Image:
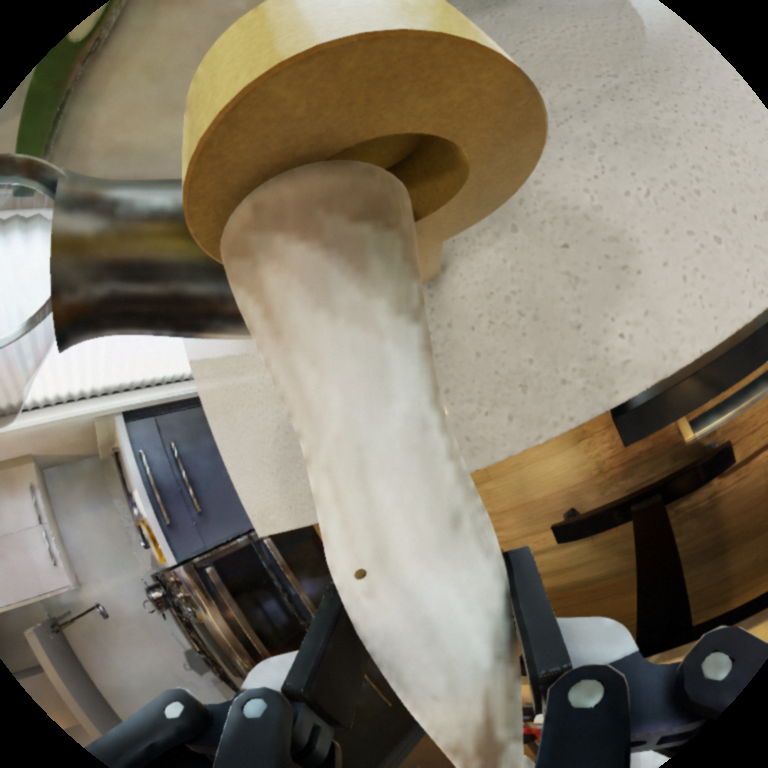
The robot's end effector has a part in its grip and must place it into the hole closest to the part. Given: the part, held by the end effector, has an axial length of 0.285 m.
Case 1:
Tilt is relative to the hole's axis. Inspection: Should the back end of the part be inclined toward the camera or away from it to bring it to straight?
The back end should be inclined 2° toward the camera.
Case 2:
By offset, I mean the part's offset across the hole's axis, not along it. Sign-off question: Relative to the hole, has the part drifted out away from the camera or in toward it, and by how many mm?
In toward the camera, 6 mm
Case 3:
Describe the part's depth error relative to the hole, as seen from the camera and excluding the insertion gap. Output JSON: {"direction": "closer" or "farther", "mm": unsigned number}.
{"direction": "closer", "mm": 6}
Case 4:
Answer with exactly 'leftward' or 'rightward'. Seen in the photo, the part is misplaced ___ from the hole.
leftward
